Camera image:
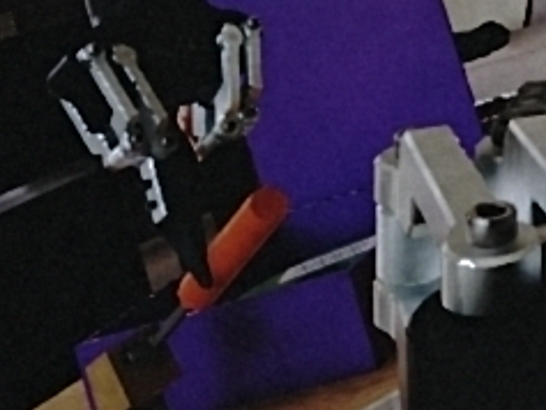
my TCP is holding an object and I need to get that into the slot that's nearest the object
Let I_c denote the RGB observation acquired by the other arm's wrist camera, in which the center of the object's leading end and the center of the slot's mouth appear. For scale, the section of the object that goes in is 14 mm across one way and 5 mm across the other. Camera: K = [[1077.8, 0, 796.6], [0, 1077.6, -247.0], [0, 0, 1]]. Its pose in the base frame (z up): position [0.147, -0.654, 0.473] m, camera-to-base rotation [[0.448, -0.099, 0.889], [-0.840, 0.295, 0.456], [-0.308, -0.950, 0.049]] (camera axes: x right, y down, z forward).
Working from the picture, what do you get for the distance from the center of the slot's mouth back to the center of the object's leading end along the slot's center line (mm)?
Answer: 5 mm
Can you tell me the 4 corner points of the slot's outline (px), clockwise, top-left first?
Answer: (118, 352), (149, 334), (155, 346), (123, 364)
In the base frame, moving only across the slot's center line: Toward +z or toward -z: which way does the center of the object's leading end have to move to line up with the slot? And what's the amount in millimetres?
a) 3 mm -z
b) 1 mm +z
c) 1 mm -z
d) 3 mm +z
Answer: d
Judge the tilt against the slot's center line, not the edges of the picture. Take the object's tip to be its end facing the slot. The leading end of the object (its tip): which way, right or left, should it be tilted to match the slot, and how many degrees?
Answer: Left, 5°
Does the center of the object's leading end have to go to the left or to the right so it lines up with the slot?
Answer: Left
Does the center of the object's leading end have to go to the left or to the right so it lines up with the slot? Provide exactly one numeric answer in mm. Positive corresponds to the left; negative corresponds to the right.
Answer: +2
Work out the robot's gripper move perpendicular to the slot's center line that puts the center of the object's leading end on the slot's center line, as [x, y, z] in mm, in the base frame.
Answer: [0.7, 0.9, 2.6]
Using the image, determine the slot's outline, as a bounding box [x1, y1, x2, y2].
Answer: [118, 334, 155, 364]
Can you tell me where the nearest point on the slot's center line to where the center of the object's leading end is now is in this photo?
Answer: (141, 345)
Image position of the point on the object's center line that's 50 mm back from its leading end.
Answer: (187, 296)
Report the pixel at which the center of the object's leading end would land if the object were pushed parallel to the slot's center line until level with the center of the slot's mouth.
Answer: (138, 355)
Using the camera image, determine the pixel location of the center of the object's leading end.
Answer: (142, 351)
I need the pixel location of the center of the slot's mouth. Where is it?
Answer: (137, 349)
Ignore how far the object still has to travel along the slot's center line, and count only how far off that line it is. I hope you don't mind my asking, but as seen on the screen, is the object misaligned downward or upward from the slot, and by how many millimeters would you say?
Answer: Downward, 2 mm
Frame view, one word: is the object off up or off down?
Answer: down
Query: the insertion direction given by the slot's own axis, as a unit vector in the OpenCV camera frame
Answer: [-0.69, 0.59, 0.41]
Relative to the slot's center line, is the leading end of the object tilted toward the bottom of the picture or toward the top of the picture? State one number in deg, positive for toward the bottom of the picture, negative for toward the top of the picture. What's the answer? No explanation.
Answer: +7
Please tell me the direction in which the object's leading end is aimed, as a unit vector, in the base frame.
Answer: [-0.04, 0.89, -0.46]
